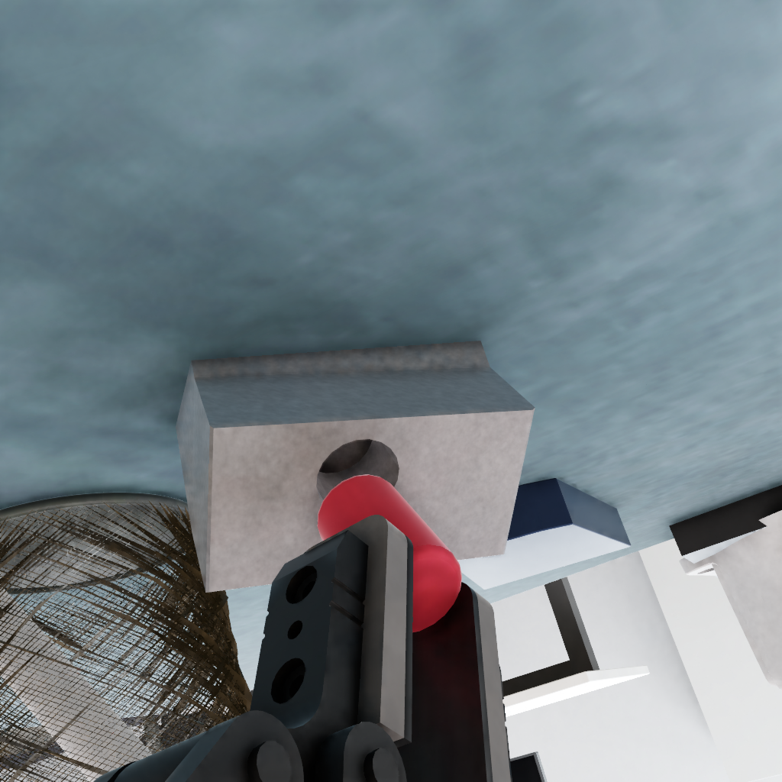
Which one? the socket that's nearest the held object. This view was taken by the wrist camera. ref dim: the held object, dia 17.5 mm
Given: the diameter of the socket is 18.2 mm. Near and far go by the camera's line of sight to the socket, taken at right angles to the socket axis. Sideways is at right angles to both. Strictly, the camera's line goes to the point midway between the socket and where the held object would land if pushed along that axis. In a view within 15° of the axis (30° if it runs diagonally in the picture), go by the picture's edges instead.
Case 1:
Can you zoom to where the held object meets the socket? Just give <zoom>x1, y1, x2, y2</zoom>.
<zoom>200, 350, 480, 630</zoom>
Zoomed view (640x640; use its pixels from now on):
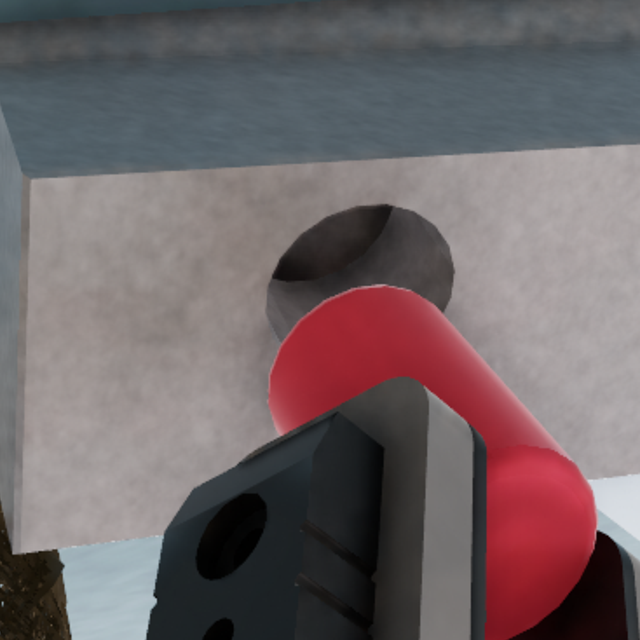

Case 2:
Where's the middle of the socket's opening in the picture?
(361, 291)

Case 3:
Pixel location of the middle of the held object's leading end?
(357, 368)

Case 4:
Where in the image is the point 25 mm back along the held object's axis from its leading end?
(478, 527)

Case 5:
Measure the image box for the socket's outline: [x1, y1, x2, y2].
[265, 204, 454, 376]

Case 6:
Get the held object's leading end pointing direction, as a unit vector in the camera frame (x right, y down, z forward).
[-0.41, -0.36, 0.84]

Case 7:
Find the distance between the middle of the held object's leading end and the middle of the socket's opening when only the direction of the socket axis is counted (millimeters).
9.0 mm

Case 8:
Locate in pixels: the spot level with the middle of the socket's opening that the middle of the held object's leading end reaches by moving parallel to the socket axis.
(328, 315)

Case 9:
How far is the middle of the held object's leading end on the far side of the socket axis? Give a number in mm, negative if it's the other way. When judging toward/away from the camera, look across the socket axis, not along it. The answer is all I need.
+0.4

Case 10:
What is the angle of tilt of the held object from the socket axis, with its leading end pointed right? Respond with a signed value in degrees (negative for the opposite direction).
-5

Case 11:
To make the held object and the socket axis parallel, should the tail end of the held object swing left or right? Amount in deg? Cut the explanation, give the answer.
Left, 5°
